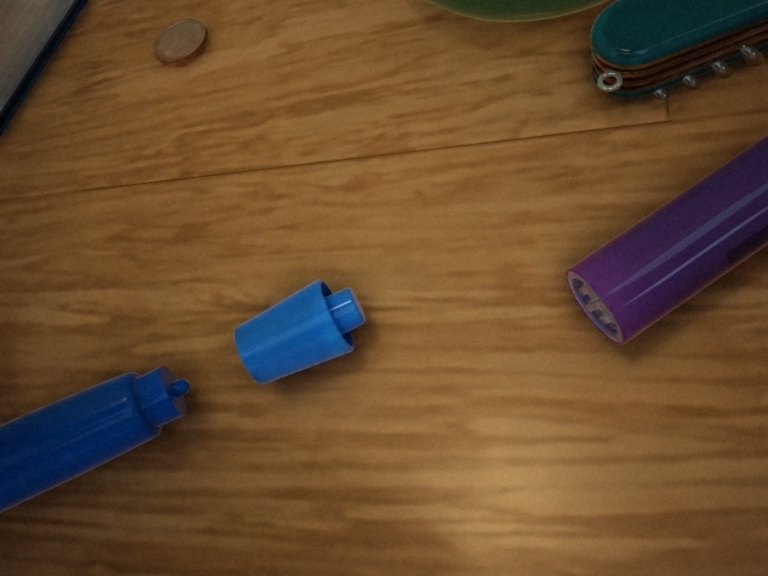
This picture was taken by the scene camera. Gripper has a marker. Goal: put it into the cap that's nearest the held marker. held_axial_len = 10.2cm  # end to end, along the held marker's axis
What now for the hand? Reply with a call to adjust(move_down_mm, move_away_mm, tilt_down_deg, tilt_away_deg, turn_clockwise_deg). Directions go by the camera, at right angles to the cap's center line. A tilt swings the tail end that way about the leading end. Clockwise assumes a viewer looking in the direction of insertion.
adjust(0.3, 0.1, 1, 8, 0)
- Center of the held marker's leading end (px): [189, 383]
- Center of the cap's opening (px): [250, 355]
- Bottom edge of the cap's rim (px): [262, 381]
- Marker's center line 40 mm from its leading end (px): [23, 458]
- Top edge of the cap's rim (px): [237, 329]
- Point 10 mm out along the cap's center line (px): [211, 374]
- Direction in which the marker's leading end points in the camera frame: [0.91, -0.41, 0.07]
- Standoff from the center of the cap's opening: 16 mm
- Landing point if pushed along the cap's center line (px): [249, 354]
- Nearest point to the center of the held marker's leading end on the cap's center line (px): [189, 384]
